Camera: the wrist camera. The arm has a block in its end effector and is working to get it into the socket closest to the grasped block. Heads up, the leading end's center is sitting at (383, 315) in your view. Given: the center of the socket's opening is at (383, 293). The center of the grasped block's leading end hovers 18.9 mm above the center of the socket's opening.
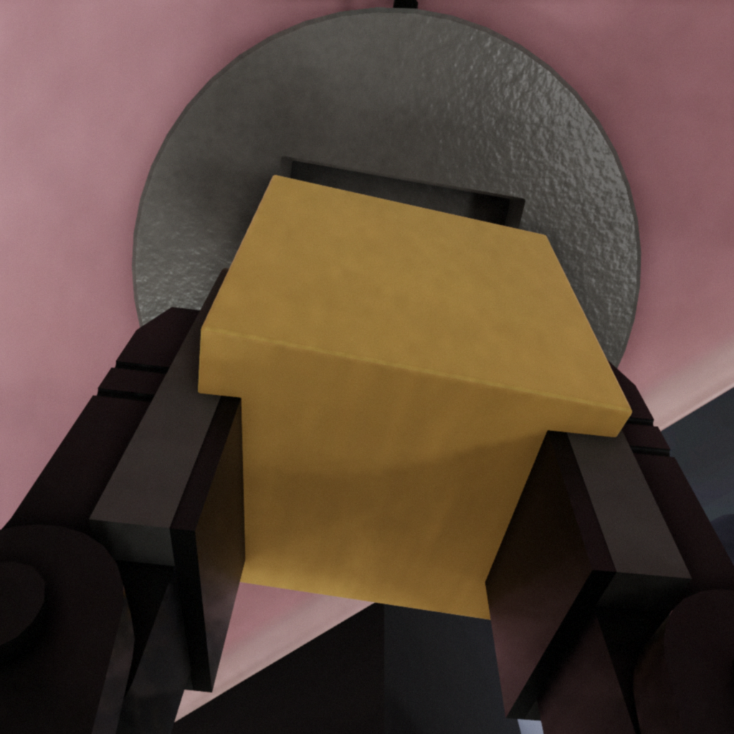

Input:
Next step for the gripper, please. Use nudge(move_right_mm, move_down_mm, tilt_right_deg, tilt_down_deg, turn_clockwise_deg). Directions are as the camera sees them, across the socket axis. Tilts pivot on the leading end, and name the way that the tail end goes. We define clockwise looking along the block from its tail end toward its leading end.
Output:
nudge(0.1, -0.1, 1, -21, -3)
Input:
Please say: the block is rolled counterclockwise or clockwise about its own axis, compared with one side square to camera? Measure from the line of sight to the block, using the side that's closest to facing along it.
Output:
Clockwise
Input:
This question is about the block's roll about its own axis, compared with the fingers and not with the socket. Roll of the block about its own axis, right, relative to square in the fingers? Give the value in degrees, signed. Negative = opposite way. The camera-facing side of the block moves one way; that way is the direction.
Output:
6
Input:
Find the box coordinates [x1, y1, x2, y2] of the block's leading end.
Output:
[248, 173, 547, 421]
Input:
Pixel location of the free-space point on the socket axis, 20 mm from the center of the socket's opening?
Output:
(383, 315)
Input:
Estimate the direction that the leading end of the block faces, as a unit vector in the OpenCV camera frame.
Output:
[0.03, -0.60, 0.80]
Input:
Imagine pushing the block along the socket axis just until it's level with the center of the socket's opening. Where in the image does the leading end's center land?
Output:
(383, 294)
